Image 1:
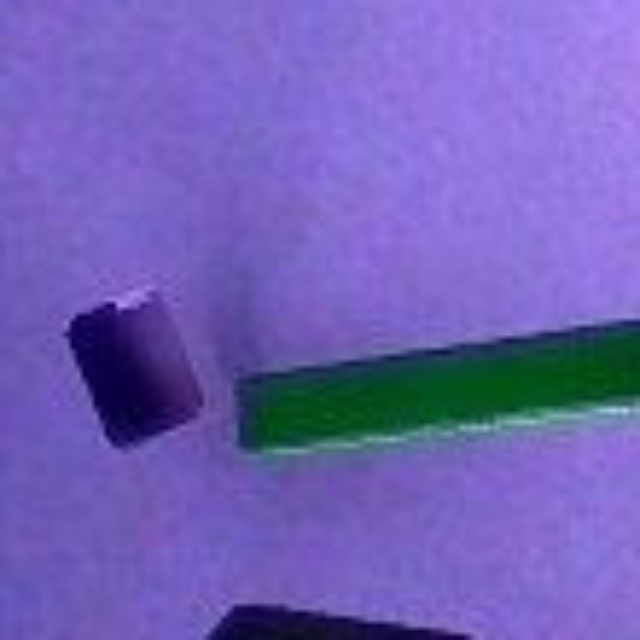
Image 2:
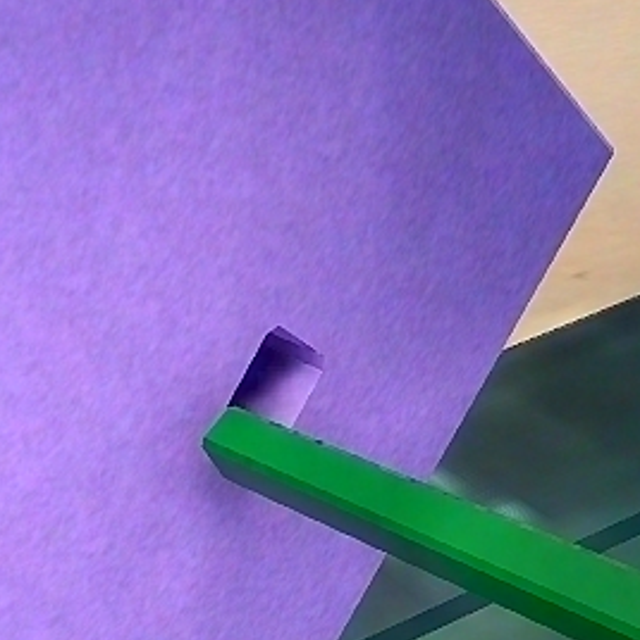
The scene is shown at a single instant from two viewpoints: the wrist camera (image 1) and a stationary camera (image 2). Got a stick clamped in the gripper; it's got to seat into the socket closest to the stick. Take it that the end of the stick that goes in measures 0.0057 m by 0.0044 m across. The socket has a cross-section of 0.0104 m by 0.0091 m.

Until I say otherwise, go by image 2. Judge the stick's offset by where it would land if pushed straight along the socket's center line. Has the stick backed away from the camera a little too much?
No
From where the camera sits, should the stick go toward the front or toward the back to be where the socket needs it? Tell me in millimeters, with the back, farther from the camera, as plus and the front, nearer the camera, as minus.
+7.1 mm
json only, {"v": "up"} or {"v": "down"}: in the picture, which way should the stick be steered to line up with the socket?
{"v": "up"}
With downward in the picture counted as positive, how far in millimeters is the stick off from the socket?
+5.8 mm
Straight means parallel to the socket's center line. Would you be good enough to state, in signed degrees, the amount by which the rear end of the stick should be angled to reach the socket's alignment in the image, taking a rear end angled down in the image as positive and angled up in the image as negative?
+3°
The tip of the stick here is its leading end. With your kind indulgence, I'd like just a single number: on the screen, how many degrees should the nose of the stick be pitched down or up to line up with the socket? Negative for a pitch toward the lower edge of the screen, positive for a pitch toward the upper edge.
+3°
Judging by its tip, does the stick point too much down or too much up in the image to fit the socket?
down
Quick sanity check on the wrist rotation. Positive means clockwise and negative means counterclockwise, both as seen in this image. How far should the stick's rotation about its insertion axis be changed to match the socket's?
-19°
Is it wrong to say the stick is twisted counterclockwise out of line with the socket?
Yes
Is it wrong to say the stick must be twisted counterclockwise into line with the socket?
No
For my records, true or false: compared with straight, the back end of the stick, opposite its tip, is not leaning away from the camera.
True
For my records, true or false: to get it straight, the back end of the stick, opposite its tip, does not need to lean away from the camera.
False
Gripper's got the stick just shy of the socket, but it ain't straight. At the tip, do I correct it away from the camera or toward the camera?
Toward
